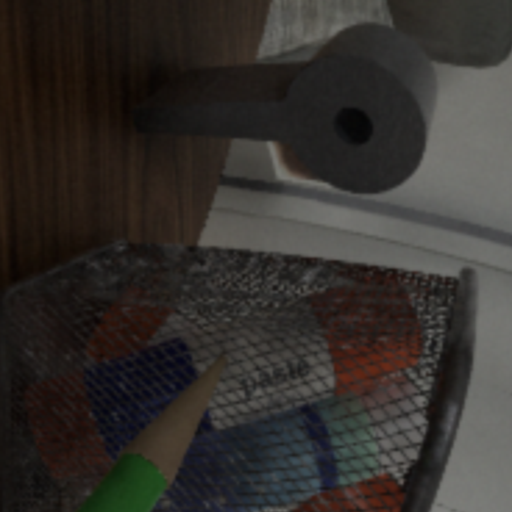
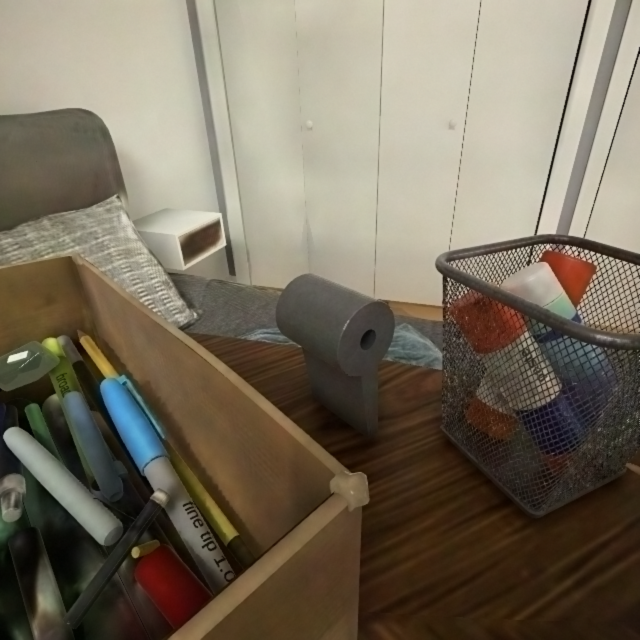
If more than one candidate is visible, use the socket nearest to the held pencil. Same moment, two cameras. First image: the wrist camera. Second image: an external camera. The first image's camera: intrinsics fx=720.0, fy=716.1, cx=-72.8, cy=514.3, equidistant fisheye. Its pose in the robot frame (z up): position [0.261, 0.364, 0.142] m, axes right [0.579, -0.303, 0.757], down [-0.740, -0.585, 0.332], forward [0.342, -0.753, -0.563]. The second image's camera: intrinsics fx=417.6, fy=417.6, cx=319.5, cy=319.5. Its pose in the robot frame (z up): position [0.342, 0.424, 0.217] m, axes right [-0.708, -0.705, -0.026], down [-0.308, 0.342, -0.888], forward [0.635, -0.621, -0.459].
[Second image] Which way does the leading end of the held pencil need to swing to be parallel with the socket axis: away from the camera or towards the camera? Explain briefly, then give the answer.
If it were straight, the held pencil would be seen about 86° from end-on
It's seen about 98° from end-on
Its back end leans 98 - 86 = 12° away from the camera, so its leading end points towards the camera
Answer: Away
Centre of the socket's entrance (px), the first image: (353, 126)
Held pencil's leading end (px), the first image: (223, 357)
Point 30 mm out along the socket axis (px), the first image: (332, 161)
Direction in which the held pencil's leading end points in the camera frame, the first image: [0.63, -0.75, 0.20]
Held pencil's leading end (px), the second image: (625, 463)
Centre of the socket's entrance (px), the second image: (368, 339)
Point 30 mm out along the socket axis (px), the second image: (414, 363)
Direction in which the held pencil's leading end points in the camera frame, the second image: [-0.77, -0.38, 0.51]
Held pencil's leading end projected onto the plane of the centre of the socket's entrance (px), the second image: (371, 337)
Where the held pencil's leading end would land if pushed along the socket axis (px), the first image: (354, 136)
